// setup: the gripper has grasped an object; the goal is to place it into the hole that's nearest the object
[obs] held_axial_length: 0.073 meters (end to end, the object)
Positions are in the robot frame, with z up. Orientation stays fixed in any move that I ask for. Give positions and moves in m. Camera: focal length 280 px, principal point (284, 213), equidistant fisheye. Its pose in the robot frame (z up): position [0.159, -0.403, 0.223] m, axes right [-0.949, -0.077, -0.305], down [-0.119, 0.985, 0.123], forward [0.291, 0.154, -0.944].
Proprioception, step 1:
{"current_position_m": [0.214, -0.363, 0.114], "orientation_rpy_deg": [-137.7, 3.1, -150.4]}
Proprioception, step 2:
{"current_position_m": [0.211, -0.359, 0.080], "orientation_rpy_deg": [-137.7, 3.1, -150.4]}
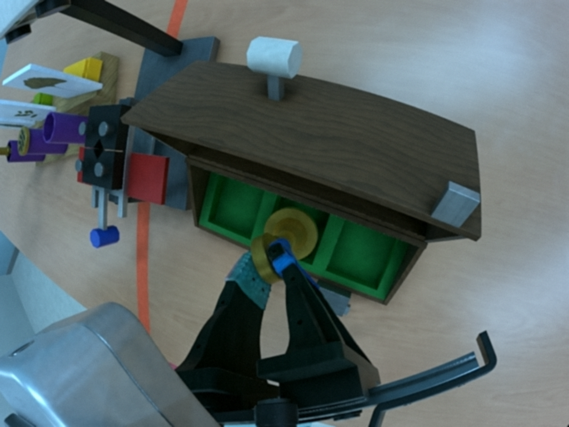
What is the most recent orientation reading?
[-137.7, 3.1, -150.4]

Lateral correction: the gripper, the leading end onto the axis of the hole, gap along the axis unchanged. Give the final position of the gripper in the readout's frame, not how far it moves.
[0.210, -0.361, 0.080]

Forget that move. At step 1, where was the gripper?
[0.214, -0.363, 0.114]
